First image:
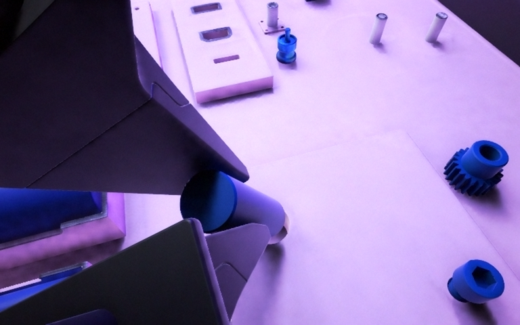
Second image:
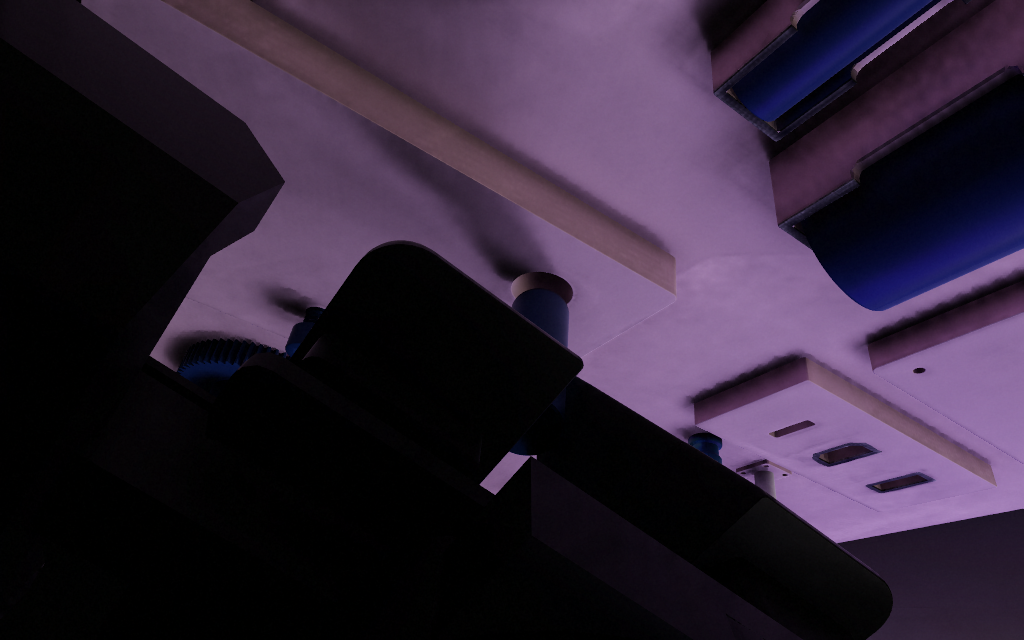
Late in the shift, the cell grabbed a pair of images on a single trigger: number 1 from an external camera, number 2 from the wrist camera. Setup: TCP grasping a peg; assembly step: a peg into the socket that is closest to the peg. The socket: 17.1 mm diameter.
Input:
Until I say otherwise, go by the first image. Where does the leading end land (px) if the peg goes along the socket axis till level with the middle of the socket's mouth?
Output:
(265, 226)

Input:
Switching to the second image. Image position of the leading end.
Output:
(539, 313)

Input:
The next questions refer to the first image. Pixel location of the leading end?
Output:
(265, 217)

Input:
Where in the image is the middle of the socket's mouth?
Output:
(269, 223)

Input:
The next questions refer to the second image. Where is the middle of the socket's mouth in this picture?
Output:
(541, 291)

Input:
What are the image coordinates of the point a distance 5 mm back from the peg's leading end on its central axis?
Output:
(538, 322)

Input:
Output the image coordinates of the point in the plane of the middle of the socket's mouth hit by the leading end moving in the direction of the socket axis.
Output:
(543, 287)

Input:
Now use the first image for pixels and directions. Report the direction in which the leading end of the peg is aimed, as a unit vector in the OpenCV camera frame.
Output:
[0.31, 0.25, 0.92]

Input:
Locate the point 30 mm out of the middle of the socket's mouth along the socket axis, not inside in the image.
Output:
(269, 186)

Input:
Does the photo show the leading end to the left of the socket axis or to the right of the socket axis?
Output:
Left

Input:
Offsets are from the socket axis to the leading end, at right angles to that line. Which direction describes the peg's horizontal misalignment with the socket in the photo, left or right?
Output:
Left

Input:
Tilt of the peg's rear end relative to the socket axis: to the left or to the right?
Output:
Left

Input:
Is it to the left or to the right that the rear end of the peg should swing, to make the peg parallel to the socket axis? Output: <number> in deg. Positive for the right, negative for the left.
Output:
17

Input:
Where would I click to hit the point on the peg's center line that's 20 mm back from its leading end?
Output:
(248, 212)

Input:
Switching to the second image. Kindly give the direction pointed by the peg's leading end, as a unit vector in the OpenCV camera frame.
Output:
[0.10, -0.48, 0.87]

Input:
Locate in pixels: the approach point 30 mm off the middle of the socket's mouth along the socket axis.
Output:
(530, 384)

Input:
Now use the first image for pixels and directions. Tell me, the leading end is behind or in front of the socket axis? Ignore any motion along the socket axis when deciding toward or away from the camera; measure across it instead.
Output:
In front

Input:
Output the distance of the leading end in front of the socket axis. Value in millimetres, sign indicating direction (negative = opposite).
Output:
1

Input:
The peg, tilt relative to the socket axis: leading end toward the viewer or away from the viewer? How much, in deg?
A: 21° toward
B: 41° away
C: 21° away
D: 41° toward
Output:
C
